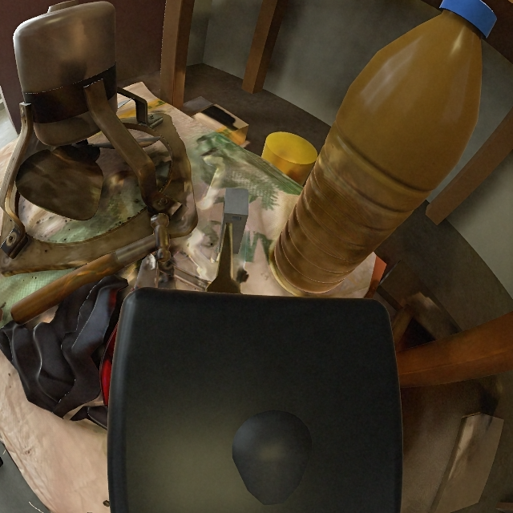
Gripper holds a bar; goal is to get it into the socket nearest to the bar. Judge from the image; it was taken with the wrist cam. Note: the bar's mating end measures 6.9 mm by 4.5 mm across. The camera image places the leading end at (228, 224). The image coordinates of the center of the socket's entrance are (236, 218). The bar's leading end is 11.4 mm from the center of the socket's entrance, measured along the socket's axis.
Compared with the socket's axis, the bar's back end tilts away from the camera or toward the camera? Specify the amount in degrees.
Away, 1 deg
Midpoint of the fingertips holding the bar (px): (225, 446)
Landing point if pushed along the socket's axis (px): (229, 213)

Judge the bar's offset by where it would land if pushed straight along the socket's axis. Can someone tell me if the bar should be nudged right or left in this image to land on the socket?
It should be nudged right.

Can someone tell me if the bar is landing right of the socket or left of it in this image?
It's landing left of it.

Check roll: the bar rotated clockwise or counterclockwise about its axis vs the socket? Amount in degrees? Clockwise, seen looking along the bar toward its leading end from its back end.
Can't tell exactly from this view: somewhere between 50 deg clockwise and 2 deg clockwise. A closer look or another angle would help.
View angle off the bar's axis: 54 deg
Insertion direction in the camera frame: [-0.02, -0.87, 0.50]
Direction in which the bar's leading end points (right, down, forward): [0.00, -0.87, 0.49]

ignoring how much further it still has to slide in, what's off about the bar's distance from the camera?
it's too close
